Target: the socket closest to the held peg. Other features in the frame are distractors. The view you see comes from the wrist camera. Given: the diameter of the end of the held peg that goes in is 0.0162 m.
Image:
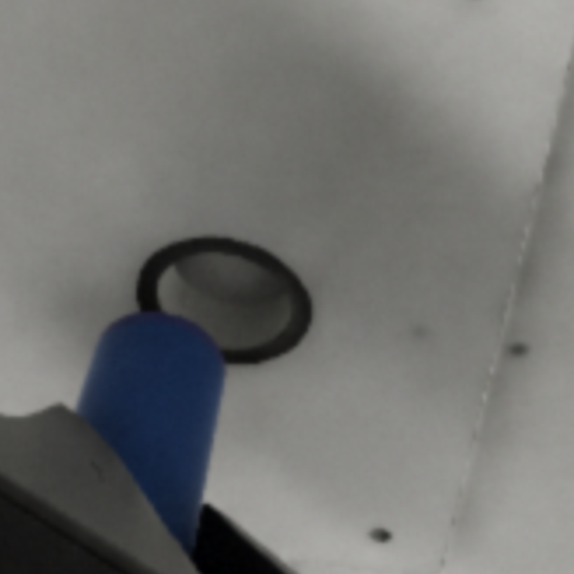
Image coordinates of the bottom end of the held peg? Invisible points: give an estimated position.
[160, 363]
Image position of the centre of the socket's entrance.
[223, 304]
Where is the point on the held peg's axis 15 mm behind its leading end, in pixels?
[138, 446]
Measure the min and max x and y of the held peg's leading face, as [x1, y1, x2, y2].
[94, 308, 226, 414]
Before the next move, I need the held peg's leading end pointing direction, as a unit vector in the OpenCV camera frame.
[0.11, -0.64, 0.76]
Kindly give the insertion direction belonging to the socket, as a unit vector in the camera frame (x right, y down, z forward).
[0.17, -0.76, 0.63]
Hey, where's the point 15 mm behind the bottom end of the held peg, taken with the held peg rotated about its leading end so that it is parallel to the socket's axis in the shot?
[132, 461]
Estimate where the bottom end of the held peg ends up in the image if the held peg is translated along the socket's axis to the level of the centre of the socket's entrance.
[174, 314]
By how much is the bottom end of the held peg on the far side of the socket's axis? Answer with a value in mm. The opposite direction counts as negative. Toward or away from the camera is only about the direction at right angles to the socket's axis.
4
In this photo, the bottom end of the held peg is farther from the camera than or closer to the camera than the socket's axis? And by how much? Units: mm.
Farther, 4 mm
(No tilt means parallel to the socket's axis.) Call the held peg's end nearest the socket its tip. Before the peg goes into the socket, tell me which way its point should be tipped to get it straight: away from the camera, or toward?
Toward
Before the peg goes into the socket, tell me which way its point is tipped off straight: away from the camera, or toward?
Away
